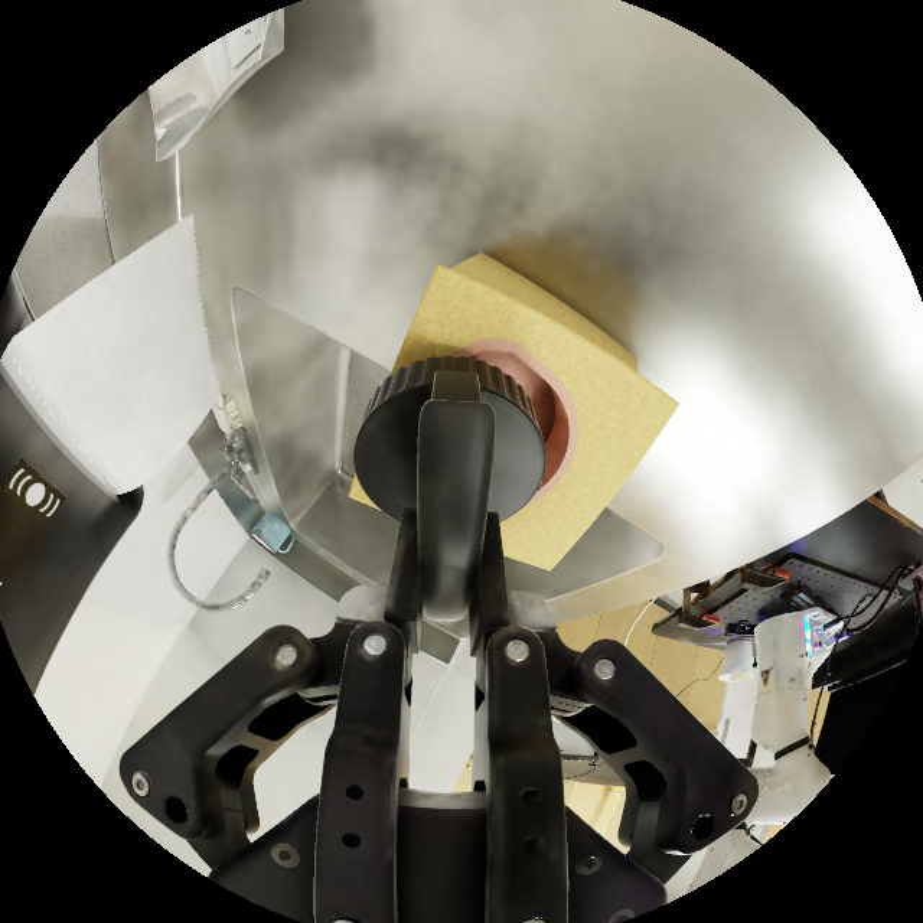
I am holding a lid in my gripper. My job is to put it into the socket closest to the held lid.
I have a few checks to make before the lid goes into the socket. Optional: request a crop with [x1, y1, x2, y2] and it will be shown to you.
[250, 170, 730, 650]
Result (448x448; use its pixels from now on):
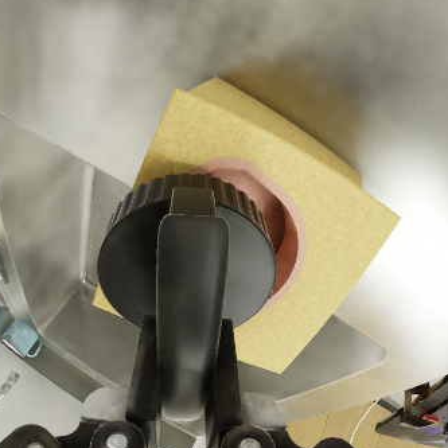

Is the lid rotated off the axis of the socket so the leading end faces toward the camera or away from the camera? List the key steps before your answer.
If it were straight, the lid would be seen about 26° from end-on
It's seen about 35° from end-on
Its tail end leans 35 - 26 = 9° away from the camera, so its leading end points toward the camera
So: Toward

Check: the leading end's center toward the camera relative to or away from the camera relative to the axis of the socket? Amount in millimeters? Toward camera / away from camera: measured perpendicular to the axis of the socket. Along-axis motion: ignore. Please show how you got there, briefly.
Leading end at (187, 248), socket at (222, 253)
Gap along the axis ≈ 6.9 mm
Pushed straight in, it lands at (188, 241)
Its miss has a component of 9.9 px toward the camera
Scale that way ≈ 2.02 px/mm
Offset = 9.9 / 2.02 = 4.9 mm
So: Toward, 4.9 mm

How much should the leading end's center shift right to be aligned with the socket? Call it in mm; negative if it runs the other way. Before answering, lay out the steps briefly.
Leading end at (187, 248), socket at (222, 253)
Gap along the axis ≈ 6.9 mm
Pushed straight in, it lands at (188, 241)
Its miss has a component of 34.5 px left
Scale that way ≈ 2.24 px/mm
Offset = 34.5 / 2.24 = 15.4 mm
So: 15.4

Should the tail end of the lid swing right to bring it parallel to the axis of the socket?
No
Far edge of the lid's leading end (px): (187, 305)
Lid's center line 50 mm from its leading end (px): (184, 343)
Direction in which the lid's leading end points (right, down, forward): [-0.01, -0.63, 0.77]
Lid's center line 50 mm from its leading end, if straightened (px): (175, 324)
